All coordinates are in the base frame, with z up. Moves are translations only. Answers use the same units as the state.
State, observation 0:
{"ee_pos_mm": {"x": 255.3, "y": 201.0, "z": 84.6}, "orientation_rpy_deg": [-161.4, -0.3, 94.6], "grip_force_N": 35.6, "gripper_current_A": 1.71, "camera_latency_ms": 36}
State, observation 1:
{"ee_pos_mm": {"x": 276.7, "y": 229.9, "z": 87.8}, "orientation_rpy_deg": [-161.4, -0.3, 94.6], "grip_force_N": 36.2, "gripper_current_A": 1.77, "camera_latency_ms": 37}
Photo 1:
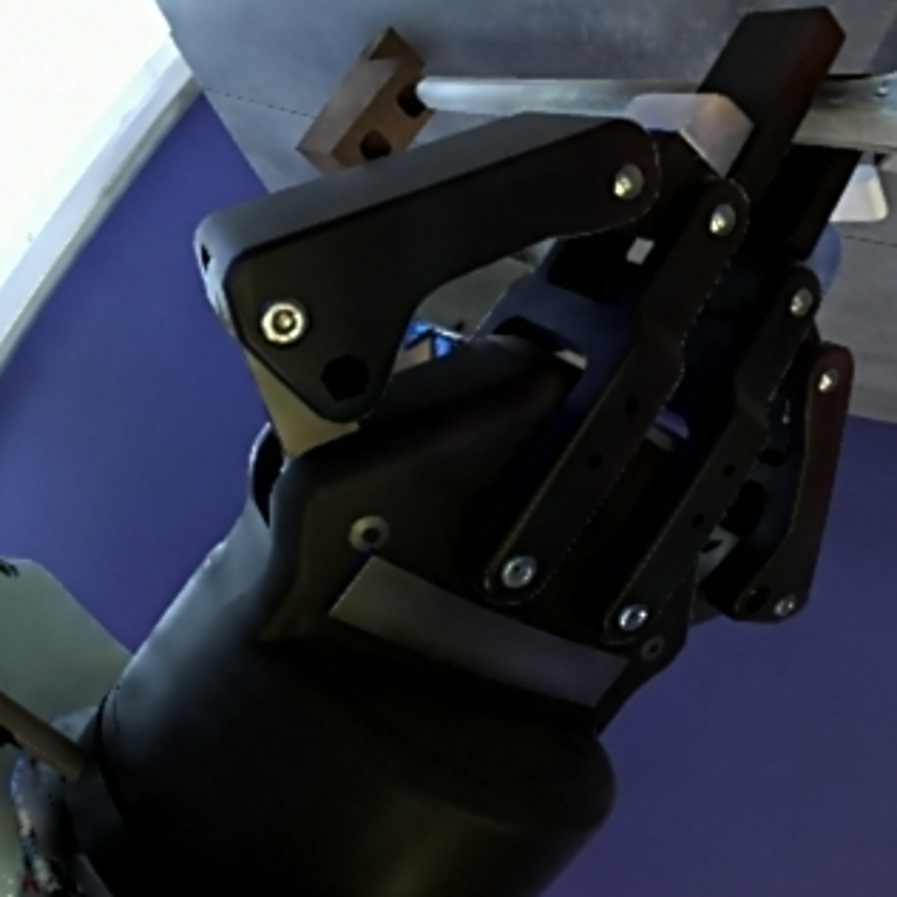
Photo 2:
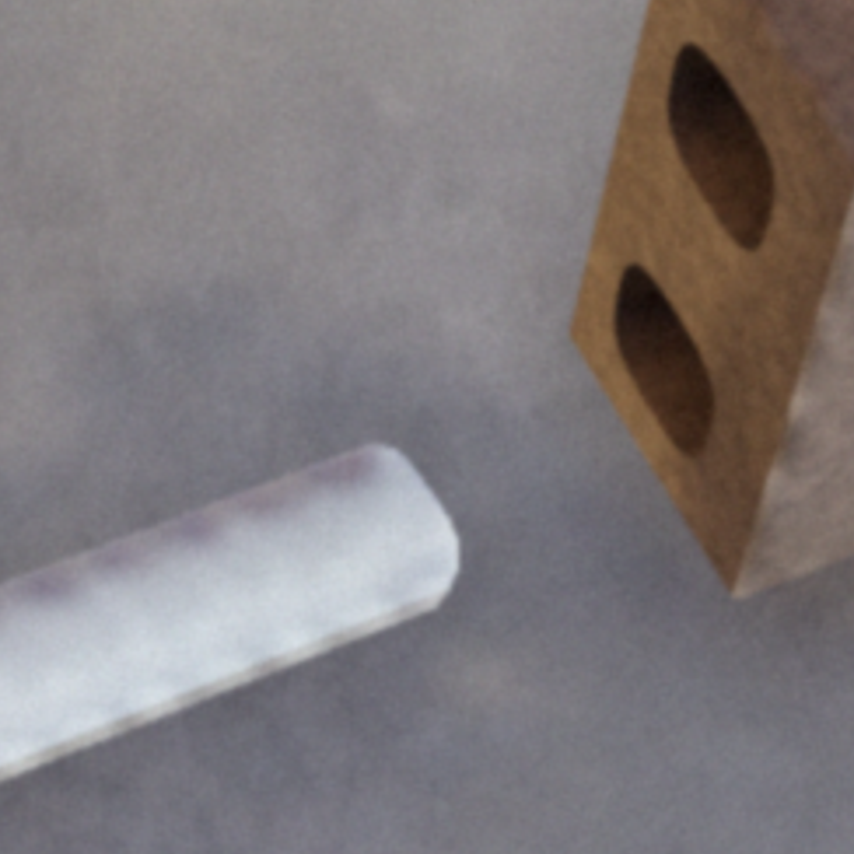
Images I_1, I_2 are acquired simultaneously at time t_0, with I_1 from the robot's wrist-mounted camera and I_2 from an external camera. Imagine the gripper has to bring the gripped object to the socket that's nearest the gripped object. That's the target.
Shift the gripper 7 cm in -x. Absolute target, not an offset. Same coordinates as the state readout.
{"x": 206.7, "y": 229.9, "z": 87.8}
